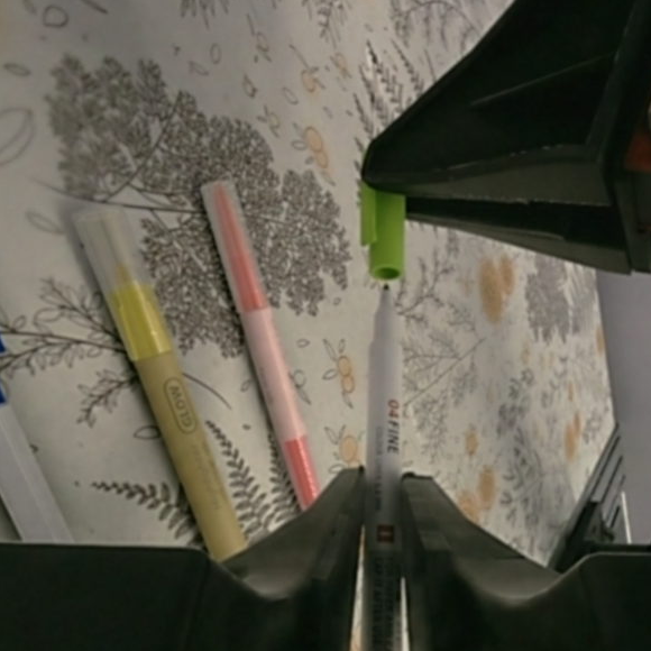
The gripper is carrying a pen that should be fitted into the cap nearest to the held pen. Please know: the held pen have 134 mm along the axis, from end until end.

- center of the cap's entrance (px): (386, 273)
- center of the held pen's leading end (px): (386, 283)
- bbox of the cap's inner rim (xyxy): [373, 267, 399, 278]
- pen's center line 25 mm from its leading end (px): (385, 351)
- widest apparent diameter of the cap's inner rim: 26 px
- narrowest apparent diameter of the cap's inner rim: 11 px
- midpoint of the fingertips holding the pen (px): (382, 468)
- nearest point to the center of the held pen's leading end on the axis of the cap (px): (386, 286)
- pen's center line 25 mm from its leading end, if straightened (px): (385, 361)
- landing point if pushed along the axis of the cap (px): (386, 270)

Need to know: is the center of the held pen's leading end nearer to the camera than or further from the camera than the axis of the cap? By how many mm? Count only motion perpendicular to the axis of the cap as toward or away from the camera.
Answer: 2 mm nearer

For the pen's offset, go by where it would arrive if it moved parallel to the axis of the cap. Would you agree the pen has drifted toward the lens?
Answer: Yes

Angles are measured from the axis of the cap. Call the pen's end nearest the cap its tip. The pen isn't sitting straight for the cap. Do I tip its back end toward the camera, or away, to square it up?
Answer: Away

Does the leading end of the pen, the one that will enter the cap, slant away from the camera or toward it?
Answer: away
